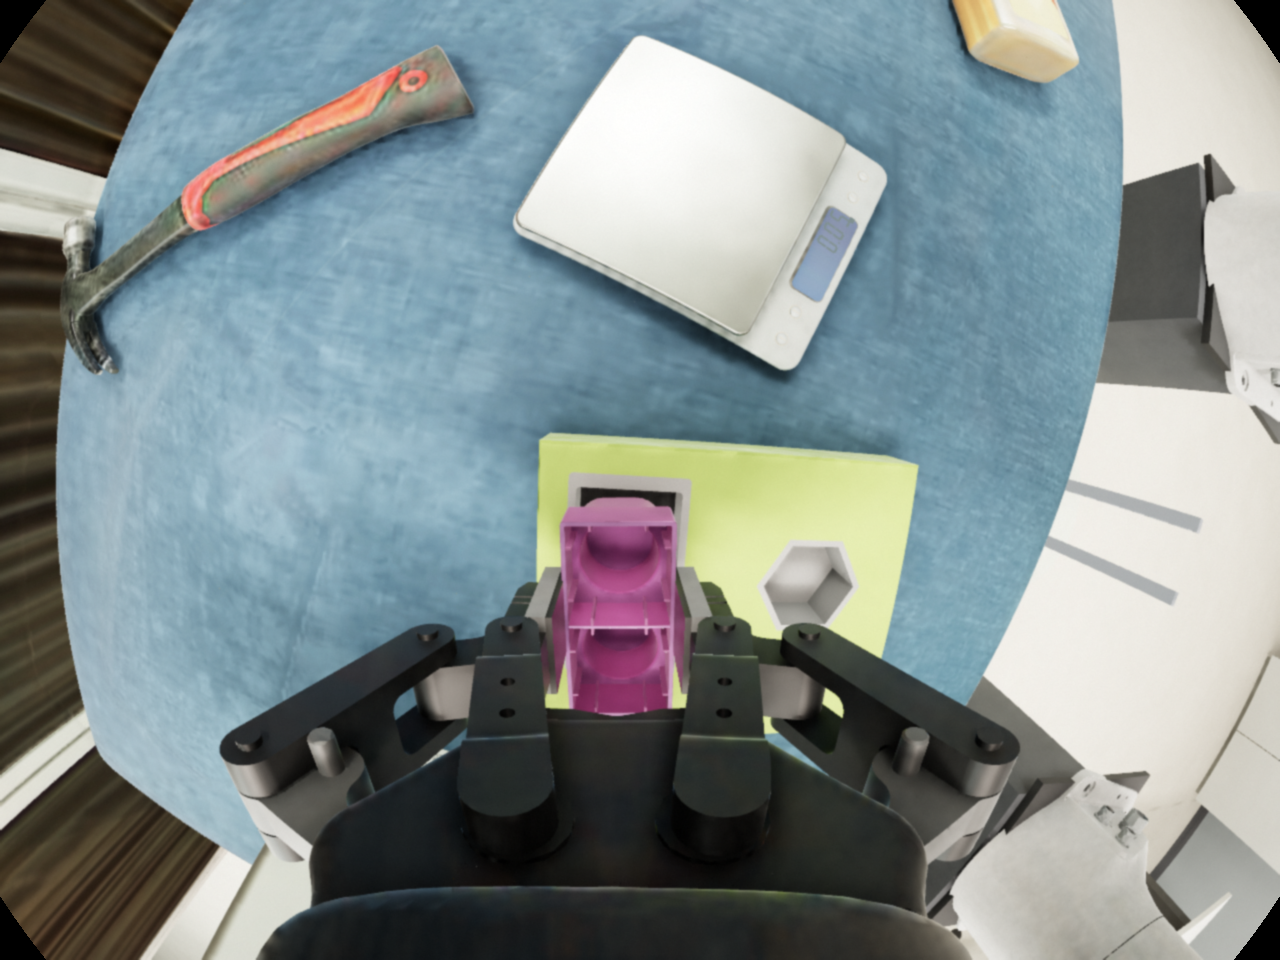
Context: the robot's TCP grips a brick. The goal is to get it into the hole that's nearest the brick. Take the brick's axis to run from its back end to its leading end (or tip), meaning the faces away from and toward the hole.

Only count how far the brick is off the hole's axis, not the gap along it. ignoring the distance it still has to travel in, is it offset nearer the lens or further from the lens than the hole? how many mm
nearer the lens, 3 mm

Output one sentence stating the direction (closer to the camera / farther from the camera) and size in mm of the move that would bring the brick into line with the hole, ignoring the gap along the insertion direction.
Move it 3 mm farther from the camera.

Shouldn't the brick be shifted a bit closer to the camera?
No

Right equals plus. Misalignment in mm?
-1 mm

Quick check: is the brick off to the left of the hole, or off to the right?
It's off to the left.

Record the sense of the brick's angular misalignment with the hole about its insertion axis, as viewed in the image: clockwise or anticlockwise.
anticlockwise

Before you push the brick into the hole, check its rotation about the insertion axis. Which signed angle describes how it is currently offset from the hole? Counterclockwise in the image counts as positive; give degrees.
+3.5°

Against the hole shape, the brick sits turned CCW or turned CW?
CCW
